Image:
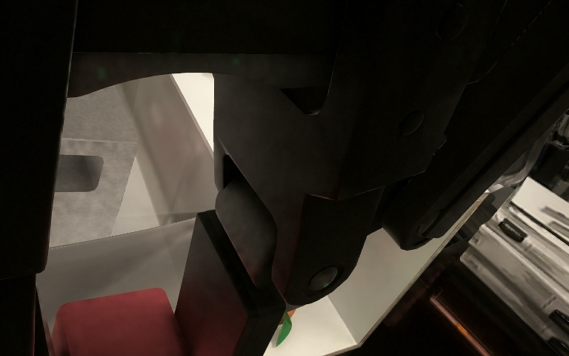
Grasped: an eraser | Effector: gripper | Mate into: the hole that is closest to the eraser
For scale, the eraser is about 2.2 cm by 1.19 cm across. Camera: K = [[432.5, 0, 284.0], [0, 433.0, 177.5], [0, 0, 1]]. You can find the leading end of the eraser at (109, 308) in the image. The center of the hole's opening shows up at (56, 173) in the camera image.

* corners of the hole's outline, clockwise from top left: (8, 152), (105, 156), (96, 191), (4, 192)
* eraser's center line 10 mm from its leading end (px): (121, 349)
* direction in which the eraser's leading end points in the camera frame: [-0.48, -0.64, 0.59]
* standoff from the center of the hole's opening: 51.1 mm
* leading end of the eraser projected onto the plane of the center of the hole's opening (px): (68, 157)

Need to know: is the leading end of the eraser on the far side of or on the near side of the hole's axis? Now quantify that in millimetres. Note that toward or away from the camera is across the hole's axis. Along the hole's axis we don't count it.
near side, 5.1 mm

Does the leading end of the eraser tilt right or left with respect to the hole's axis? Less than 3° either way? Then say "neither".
neither

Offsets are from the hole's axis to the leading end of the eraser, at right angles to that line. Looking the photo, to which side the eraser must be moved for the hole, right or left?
Left

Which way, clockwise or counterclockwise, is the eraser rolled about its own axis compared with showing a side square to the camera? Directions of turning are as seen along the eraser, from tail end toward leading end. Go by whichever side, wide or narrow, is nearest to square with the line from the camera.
clockwise
